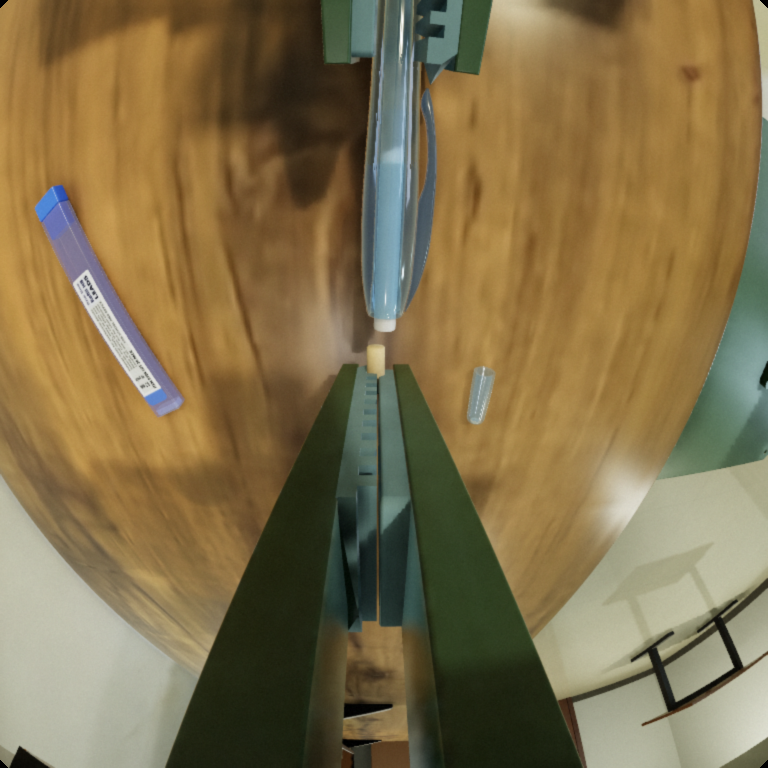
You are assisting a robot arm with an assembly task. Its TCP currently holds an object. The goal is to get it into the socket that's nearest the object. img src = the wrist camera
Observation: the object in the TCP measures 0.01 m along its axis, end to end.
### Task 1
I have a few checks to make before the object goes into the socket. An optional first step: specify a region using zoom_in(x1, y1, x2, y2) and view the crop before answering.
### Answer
zoom_in(320, 300, 420, 400)
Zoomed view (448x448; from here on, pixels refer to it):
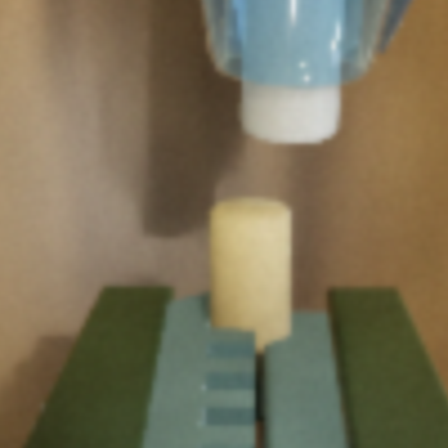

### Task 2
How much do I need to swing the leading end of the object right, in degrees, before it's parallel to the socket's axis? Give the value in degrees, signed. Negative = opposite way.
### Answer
1

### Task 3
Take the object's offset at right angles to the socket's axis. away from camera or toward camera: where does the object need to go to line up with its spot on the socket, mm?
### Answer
away from camera, 2.2 mm
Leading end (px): (250, 206)
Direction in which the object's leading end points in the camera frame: [0.01, -0.94, -0.34]

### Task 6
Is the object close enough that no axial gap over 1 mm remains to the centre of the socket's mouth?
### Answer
No
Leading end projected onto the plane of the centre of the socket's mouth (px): (252, 142)
